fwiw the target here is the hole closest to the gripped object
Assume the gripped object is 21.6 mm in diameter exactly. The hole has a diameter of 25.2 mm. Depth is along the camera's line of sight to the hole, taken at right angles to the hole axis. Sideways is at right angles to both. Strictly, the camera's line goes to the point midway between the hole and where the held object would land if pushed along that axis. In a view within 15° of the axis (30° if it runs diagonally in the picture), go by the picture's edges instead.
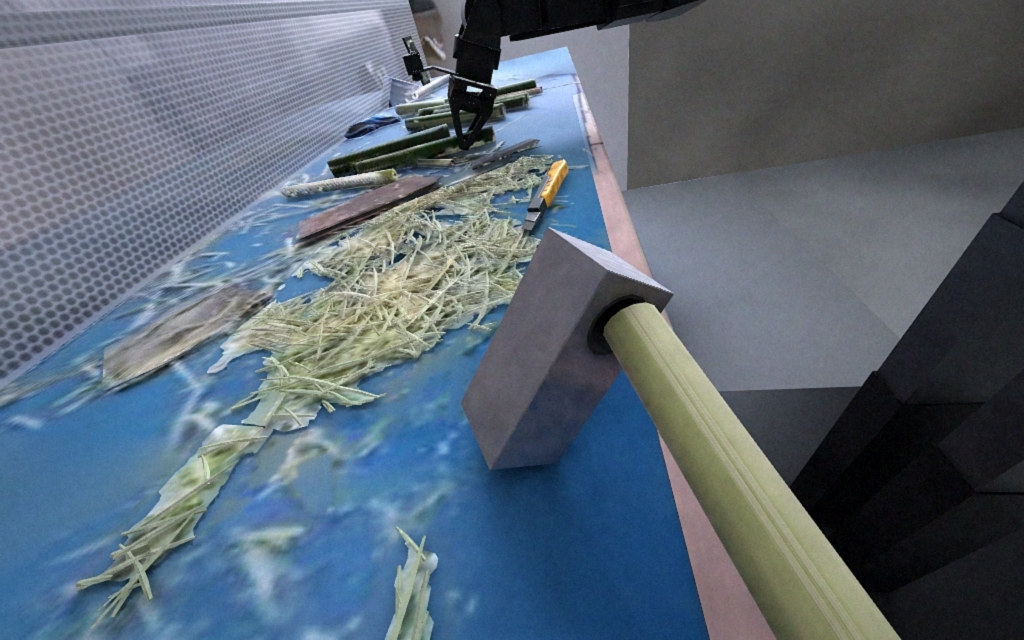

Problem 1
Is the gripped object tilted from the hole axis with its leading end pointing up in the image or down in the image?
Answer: Up
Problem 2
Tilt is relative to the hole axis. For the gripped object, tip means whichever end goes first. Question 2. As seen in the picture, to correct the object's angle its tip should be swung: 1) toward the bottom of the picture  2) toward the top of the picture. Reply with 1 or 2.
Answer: 1
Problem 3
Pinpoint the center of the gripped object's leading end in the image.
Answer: [629, 323]
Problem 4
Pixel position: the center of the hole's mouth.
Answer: [617, 326]
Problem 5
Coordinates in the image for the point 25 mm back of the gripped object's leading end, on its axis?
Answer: [665, 377]
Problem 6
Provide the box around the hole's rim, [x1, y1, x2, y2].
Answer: [590, 298, 644, 352]
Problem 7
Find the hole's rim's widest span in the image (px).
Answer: 66
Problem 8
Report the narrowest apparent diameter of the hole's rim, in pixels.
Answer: 38
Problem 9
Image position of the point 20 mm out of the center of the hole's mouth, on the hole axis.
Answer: [654, 358]
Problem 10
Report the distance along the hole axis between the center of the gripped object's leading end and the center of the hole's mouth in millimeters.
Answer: 3.2 mm
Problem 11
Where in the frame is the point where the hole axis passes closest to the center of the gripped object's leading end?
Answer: [623, 331]
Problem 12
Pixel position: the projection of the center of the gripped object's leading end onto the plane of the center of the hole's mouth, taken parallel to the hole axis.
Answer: [624, 318]
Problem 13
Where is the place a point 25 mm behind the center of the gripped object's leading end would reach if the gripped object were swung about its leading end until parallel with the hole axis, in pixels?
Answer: [680, 364]
